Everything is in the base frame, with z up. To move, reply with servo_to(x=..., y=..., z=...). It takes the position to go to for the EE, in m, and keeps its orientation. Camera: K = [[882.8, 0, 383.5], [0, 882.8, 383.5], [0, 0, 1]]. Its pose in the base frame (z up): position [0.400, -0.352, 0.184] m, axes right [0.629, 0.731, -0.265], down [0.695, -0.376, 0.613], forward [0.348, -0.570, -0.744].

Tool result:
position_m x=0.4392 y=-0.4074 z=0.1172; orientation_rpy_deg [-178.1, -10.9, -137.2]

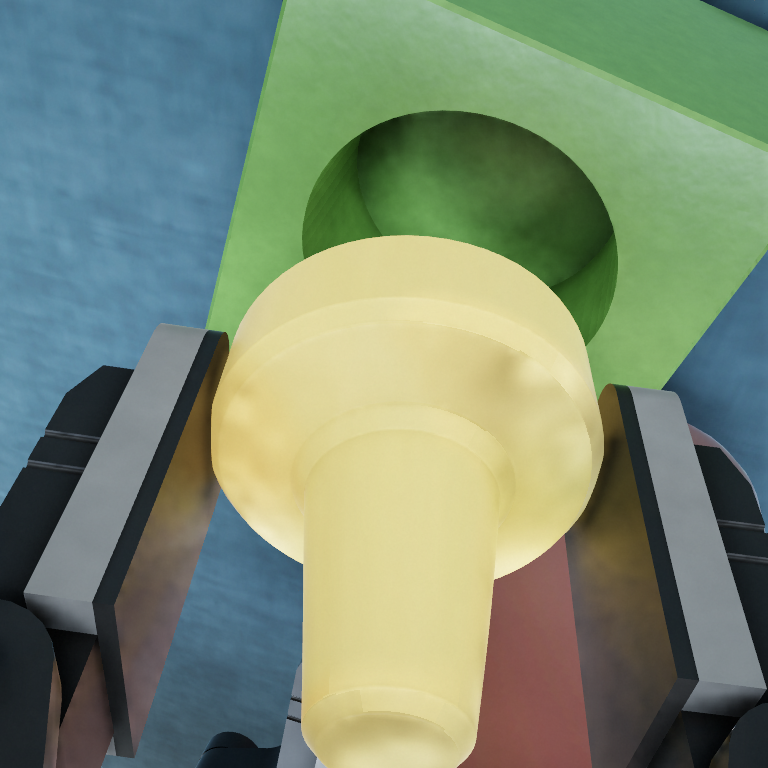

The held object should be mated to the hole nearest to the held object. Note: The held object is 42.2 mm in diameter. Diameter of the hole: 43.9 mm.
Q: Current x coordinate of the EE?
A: 0.4392

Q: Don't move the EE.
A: servo_to(x=0.4392, y=-0.4074, z=0.1172)

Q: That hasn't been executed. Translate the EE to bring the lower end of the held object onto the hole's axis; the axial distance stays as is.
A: servo_to(x=0.4380, y=-0.4061, z=0.1172)
